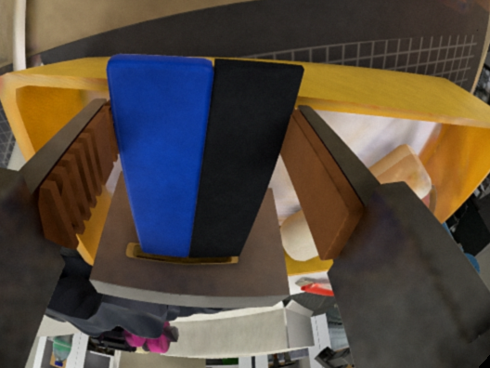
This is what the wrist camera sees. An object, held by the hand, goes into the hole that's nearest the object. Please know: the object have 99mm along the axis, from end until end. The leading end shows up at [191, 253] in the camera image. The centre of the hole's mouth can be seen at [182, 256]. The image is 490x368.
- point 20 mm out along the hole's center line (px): [187, 240]
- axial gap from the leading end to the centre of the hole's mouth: 4.4 mm
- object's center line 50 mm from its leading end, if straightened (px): [209, 195]
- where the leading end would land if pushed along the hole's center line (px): [190, 257]
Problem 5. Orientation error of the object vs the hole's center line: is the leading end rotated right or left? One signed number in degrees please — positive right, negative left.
4.0
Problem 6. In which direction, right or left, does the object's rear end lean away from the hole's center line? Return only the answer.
left
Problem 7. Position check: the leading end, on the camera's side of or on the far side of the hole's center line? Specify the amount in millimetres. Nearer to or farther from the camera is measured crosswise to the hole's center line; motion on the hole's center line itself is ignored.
far side, 1.1 mm
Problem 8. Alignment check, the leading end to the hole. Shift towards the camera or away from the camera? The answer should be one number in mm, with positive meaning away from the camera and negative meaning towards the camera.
-1.1
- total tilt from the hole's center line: 4.1°
